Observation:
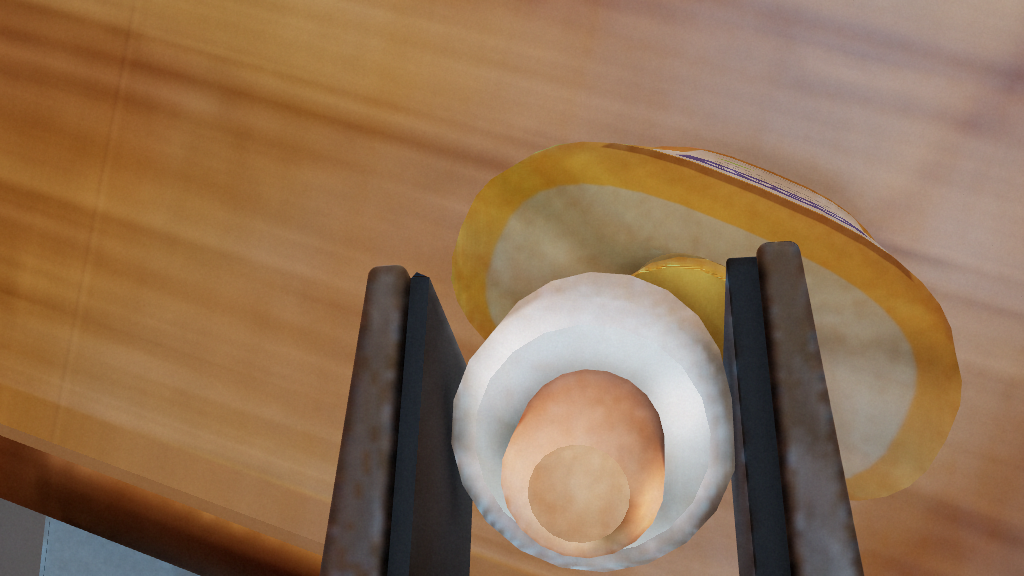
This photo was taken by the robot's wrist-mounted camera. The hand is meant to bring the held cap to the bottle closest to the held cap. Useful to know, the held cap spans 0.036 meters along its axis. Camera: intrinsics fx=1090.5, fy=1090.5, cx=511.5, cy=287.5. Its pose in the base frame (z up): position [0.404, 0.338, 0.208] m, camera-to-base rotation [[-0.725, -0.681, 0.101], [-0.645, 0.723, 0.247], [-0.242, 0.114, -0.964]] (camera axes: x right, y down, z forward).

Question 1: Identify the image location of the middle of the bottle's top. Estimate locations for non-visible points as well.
(674, 364)
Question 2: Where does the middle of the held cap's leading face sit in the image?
(601, 396)
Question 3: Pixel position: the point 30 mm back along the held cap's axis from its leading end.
(583, 472)
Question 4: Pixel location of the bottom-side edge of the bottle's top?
(673, 460)
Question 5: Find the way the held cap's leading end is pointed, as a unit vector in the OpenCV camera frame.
[0.14, -0.15, 0.98]
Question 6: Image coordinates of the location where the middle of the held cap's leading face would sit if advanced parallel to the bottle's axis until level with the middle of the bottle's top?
(611, 383)
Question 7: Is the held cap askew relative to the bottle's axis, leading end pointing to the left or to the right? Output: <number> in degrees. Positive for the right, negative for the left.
-6
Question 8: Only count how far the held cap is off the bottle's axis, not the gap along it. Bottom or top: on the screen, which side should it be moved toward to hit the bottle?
top
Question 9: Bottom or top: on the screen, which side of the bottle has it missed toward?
bottom
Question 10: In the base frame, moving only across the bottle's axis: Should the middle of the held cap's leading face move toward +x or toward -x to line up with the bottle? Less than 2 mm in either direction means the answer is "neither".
-x
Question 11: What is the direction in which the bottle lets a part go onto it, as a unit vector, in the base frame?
[0.00, 0.00, -1.00]
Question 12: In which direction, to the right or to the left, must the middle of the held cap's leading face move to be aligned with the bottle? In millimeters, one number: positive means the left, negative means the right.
-8
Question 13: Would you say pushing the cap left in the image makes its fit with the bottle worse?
Yes
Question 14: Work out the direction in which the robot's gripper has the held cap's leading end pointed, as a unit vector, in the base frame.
[0.10, 0.05, -0.99]
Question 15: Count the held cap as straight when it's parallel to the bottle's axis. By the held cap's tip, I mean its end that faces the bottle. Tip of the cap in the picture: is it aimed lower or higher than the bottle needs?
higher
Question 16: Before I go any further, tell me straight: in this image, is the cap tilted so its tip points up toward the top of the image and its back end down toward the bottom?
Yes
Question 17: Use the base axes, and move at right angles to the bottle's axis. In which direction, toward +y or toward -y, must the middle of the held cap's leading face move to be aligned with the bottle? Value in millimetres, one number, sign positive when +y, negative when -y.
-8
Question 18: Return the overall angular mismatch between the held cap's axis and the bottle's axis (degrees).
6 degrees
